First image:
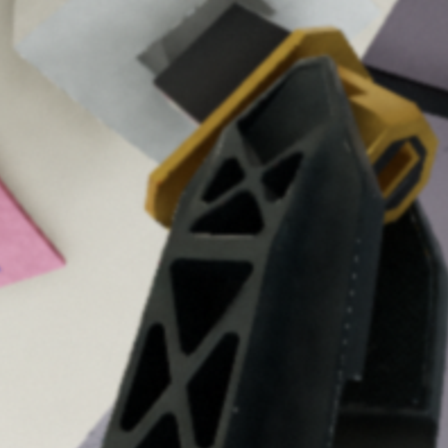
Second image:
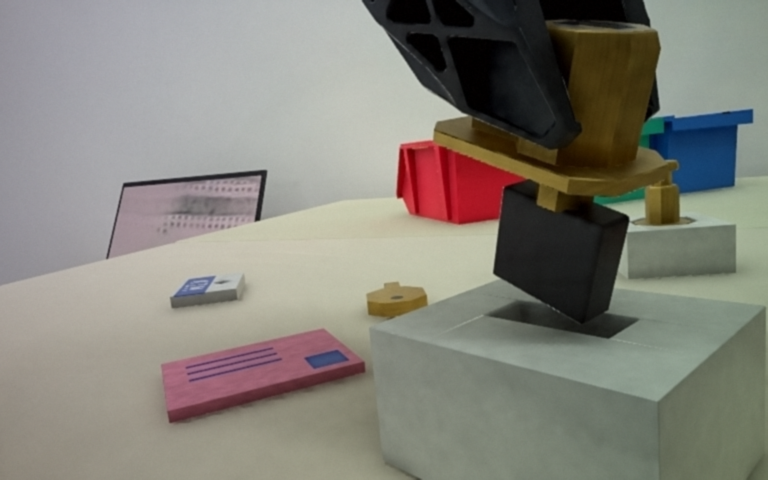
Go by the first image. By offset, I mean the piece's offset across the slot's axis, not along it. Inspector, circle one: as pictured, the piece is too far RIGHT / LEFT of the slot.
Left
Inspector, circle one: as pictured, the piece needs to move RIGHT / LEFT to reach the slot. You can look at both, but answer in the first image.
Right
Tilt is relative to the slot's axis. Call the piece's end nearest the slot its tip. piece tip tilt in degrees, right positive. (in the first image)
-19
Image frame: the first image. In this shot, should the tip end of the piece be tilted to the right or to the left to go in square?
It should be tilted to the right.
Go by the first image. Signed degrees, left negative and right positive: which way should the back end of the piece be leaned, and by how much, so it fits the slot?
-19°
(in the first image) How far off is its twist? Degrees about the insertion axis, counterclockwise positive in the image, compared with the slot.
-7
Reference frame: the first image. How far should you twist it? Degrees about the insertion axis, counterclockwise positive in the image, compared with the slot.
+7
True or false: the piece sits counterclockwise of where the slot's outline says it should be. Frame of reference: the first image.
False.
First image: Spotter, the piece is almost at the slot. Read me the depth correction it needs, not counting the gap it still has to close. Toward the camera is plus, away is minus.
+1 mm
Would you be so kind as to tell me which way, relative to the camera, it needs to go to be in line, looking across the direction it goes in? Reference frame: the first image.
Toward the camera
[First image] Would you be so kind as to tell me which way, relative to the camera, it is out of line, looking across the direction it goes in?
Away from the camera
